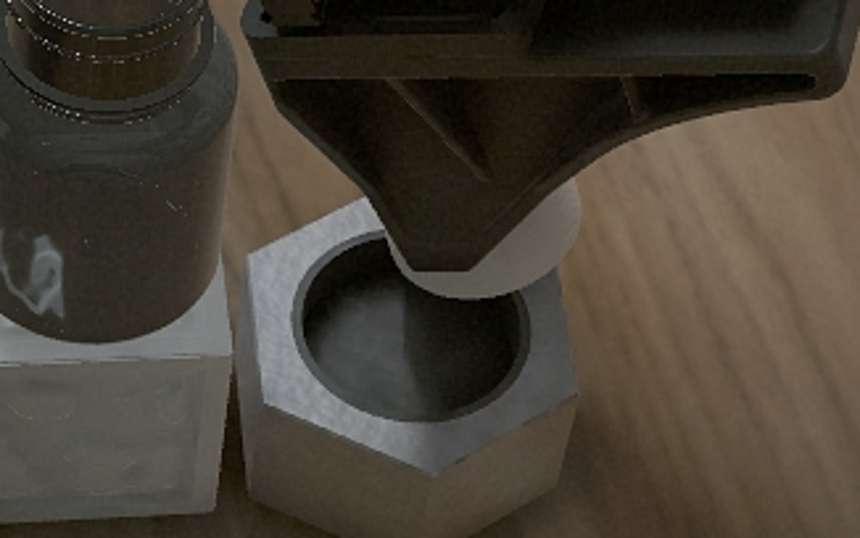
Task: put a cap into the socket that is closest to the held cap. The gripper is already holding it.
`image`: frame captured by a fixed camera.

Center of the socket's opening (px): [411, 323]
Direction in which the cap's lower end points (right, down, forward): [0.16, 0.66, 0.74]
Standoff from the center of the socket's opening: 8.1 mm
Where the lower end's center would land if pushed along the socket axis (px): [480, 250]
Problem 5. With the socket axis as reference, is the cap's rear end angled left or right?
Left
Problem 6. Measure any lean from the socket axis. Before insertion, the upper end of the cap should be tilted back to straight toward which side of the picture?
Right
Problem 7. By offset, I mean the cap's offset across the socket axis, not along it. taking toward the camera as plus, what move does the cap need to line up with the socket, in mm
+20.4 mm
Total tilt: 19 deg
